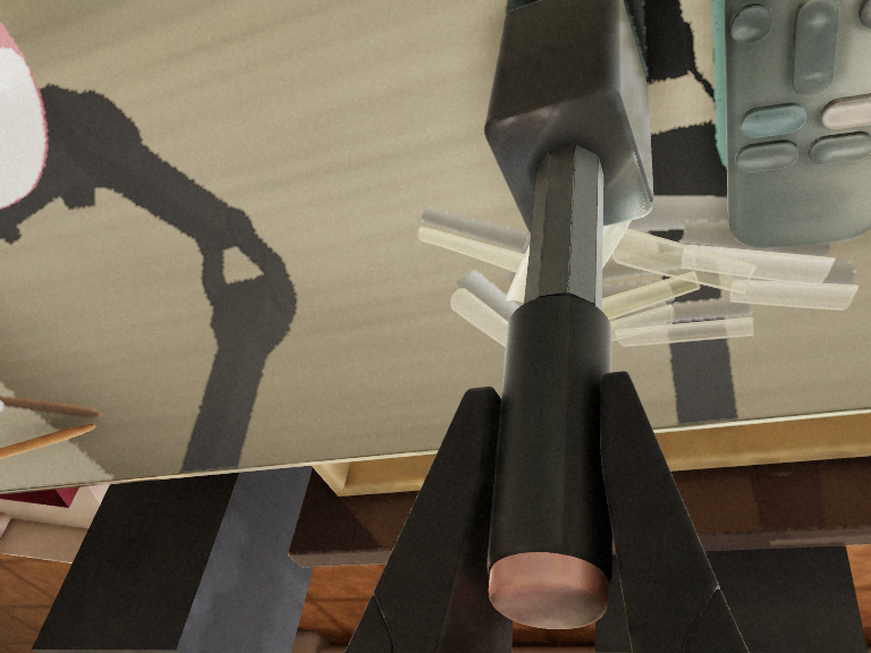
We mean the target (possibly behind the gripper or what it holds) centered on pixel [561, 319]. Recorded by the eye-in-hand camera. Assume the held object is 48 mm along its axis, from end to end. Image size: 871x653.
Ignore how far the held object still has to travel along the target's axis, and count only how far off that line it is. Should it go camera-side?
Yes.
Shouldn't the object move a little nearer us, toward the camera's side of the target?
Yes
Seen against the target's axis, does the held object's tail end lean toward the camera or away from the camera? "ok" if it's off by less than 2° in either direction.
ok
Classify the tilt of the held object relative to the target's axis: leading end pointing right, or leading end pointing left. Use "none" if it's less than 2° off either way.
none
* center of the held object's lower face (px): (558, 331)
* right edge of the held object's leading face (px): (611, 333)
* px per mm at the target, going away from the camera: 4.1
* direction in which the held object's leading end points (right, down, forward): [0.13, -0.75, 0.65]
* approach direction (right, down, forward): [0.15, -0.74, 0.66]
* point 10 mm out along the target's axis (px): (559, 366)
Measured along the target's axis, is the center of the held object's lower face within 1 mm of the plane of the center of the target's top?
yes
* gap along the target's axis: 1 mm
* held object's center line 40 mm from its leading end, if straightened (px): (545, 554)
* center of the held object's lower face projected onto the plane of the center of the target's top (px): (559, 328)
